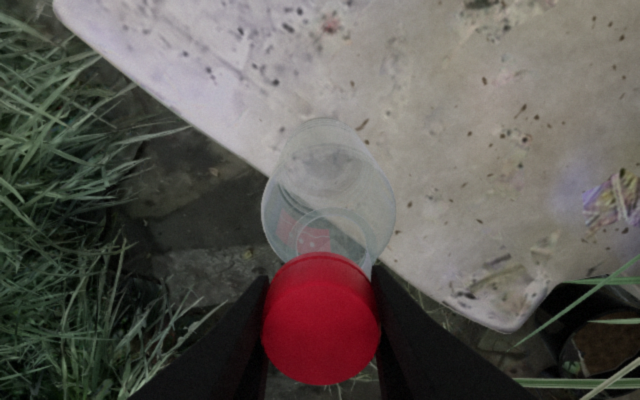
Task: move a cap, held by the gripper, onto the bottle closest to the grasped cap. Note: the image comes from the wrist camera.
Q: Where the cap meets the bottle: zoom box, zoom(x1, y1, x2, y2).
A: zoom(200, 220, 370, 390)
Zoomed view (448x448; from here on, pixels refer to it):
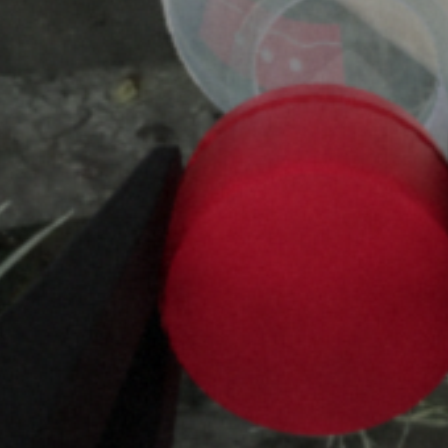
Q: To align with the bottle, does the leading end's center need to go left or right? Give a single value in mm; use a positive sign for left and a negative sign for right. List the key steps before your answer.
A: Leading end at (318, 211), bottle at (352, 137)
Gap along the axis ≈ 10.2 mm
Pushed straight on, it lands at (317, 165)
Its miss has a component of 36.7 px left
Scale that way ≈ 8.14 px/mm
Offset = 36.7 / 8.14 = 4.5 mm
Answer: -4.5
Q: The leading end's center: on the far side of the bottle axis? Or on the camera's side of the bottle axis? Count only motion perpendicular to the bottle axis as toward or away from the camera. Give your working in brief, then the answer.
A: Leading end at (318, 211), bottle at (352, 137)
Gap along the axis ≈ 10.2 mm
Pushed straight on, it lands at (317, 165)
Its miss has a component of 25.4 px away from the camera
Scale that way ≈ 7.22 px/mm
Offset = 25.4 / 7.22 = 3.5 mm
Answer: far side
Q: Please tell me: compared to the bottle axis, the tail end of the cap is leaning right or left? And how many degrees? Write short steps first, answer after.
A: Leading end at (318, 211)
10 mm back along its center line: (317, 263)
If it were straight, that would be at (319, 265)
The difference has a component of 1.3 px left
At about 9.63 px/mm, that's 1.3 / 9.63 = 0.1 mm
Its tail end leans asin(0.1 / 10) = 1° that way, so its leading end points right
Answer: 1 degree left
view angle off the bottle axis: 29 degrees
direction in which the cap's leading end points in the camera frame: [0.01, -0.28, 0.96]
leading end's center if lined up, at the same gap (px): (356, 182)
